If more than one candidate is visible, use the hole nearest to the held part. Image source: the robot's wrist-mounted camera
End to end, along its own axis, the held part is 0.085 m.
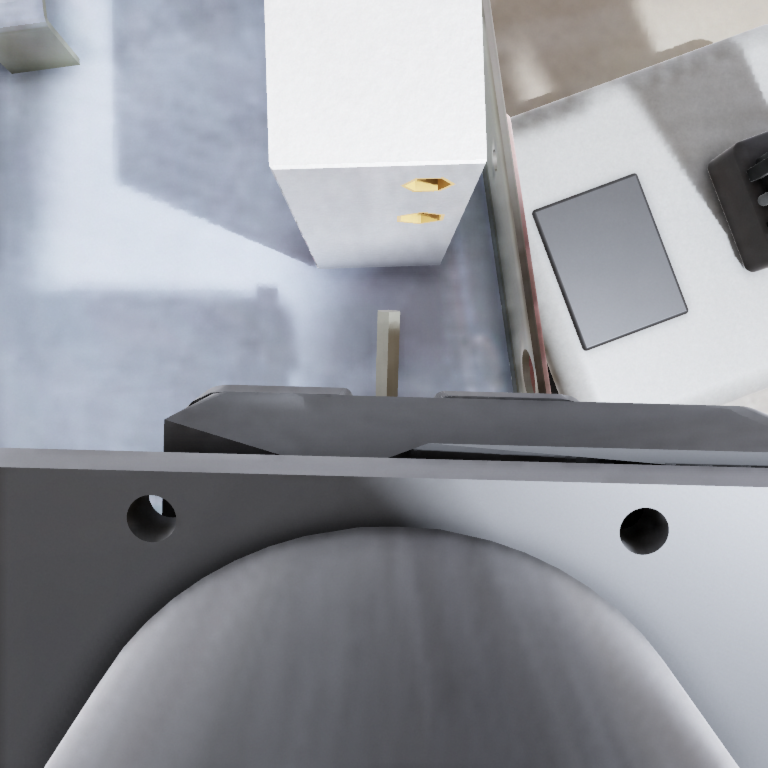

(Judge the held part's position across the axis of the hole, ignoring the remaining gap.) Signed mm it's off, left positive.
7.3 mm
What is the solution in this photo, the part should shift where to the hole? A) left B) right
B
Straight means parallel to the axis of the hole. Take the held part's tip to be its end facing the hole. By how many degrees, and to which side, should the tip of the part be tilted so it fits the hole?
5° to the left
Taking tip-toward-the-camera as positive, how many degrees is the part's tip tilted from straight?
12 degrees
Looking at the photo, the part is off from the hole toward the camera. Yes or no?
Yes
